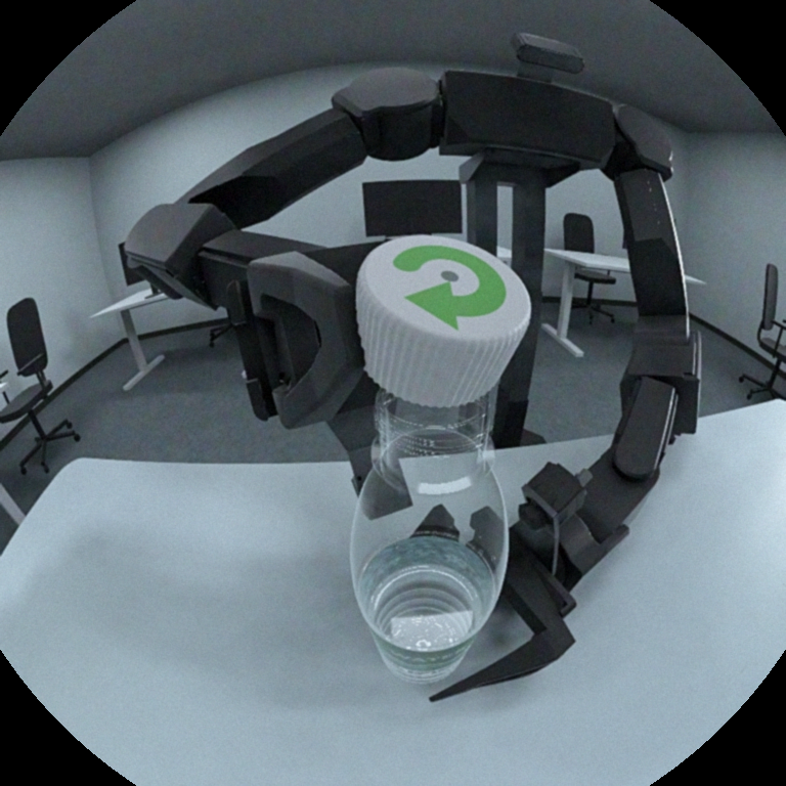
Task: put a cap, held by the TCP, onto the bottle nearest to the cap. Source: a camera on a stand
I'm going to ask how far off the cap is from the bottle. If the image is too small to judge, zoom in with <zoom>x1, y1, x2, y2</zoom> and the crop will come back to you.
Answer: <zoom>300, 220, 560, 480</zoom>
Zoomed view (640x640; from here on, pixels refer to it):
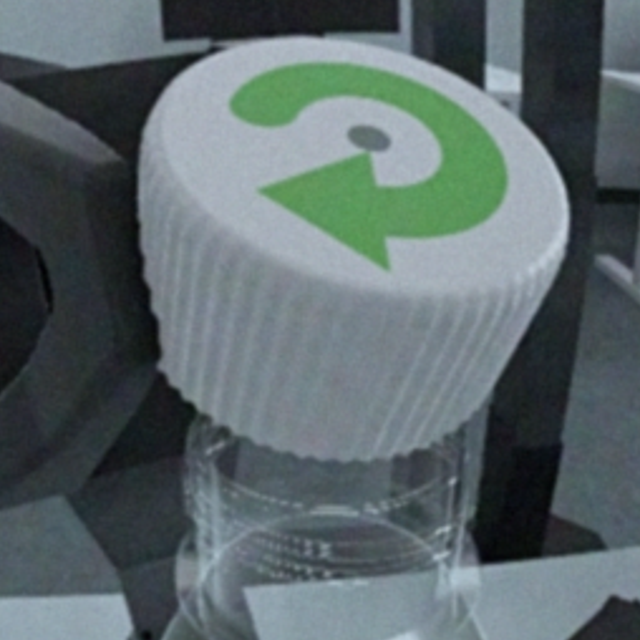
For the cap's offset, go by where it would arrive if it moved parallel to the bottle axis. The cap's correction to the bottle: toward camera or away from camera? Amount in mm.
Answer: Away from camera, 2.1 mm.
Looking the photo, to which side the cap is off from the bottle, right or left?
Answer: Left
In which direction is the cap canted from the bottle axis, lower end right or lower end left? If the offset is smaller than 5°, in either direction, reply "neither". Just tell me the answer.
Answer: Left
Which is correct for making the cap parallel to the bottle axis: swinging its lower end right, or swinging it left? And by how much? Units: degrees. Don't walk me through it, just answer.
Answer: Right, 11.4°
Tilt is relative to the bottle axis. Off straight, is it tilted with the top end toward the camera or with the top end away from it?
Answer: Top toward
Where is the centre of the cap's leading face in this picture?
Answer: [323, 300]
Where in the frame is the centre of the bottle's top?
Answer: [330, 428]
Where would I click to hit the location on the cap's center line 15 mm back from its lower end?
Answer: [363, 160]
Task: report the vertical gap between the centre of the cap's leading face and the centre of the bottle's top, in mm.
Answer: 13.9 mm
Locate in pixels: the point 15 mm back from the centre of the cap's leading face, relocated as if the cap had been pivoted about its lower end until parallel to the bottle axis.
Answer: [320, 123]
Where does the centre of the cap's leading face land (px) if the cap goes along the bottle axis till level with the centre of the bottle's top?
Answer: [323, 440]
